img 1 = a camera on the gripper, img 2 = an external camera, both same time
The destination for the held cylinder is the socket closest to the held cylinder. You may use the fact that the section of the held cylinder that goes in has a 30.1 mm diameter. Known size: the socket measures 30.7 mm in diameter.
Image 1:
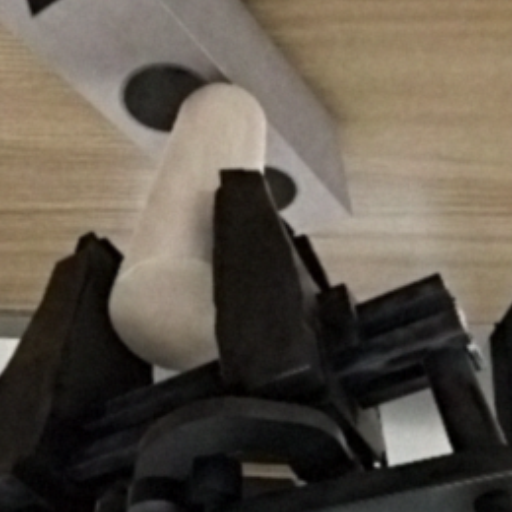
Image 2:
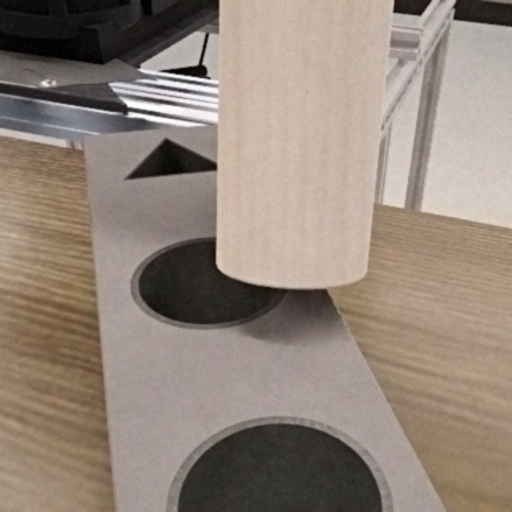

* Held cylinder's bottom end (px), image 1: [221, 123]
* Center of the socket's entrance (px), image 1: [167, 100]
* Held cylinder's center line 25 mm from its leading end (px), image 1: [213, 158]
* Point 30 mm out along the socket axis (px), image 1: [158, 165]
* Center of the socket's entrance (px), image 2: [210, 279]
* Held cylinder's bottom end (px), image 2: [291, 269]
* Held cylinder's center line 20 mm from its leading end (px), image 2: [297, 165]
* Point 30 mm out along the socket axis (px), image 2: [199, 147]
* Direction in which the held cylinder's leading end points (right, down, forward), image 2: [-0.06, 0.93, 0.35]
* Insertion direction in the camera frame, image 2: [-0.04, 0.76, 0.65]
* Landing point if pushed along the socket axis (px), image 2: [291, 303]
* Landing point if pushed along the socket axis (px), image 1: [222, 106]
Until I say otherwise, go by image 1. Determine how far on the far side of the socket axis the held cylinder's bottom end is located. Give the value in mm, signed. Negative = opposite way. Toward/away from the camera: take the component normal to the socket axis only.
0.3
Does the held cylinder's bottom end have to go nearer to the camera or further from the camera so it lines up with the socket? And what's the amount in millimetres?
0.3 mm nearer
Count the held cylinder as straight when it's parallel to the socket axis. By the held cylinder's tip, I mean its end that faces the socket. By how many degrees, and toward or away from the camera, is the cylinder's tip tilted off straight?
19 degrees, away from the camera.
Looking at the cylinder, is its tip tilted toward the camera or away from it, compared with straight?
away
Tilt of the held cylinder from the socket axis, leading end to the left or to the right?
Right
